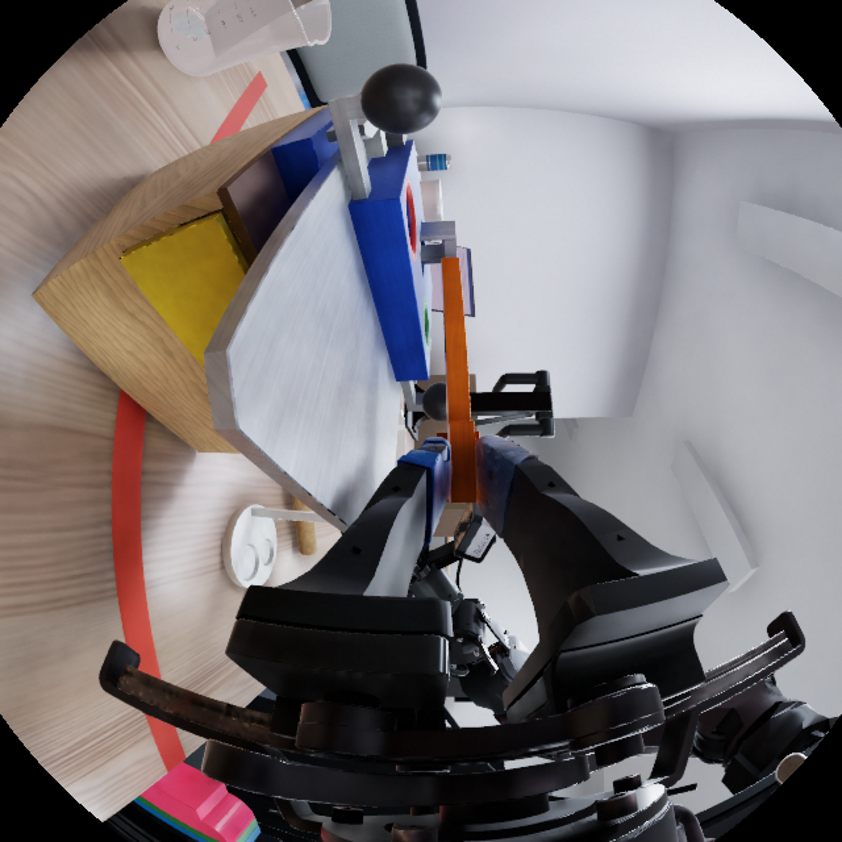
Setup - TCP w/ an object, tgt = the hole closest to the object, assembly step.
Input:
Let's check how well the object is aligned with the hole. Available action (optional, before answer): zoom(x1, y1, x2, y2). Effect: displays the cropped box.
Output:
zoom(370, 200, 510, 340)
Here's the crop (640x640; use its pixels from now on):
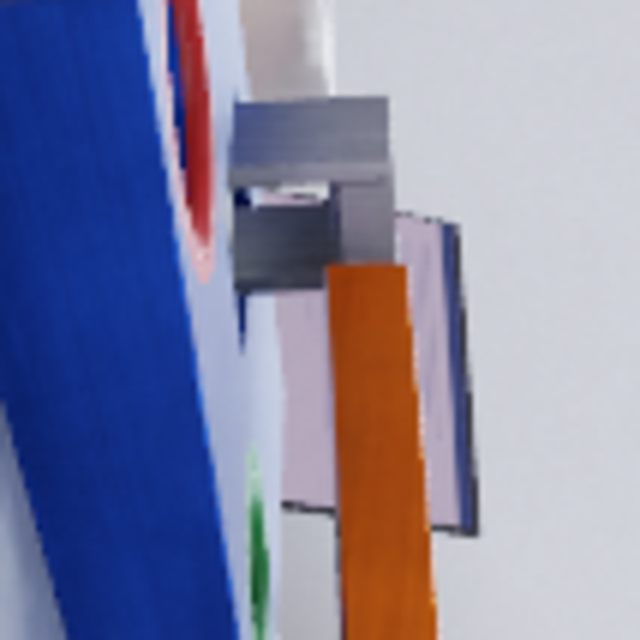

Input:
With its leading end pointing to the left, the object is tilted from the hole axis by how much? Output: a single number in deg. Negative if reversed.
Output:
+2

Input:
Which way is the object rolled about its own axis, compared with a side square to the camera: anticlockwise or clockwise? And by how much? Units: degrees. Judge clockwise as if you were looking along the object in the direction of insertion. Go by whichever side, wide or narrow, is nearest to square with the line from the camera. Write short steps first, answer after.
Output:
Across its leading end, its midline runs from (325, 276) to (405, 276)
Square to the camera, that would run from (325, 278) to (406, 274)
So it's rolled about 4° clockwise
=> clockwise, 4°

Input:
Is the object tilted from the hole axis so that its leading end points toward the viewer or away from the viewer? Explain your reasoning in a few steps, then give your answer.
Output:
Leading end at (365, 276)
30 mm back along its center line: (380, 536)
If it were straight, that would be at (371, 469)
The difference has a component of 77.4 px away from the viewer
At about 8.39 px/mm, that's 77.4 / 8.39 = 9.2 mm
Its tail end leans asin(9.2 / 30) = 18° that way, so its leading end points toward the viewer
=> toward
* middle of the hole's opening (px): (276, 230)
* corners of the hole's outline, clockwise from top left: (215, 192), (330, 186), (336, 266), (225, 272)
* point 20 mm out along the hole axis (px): (271, 344)
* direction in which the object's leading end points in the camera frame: [-0.01, -0.98, 0.21]
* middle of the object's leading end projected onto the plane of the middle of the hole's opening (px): (364, 248)
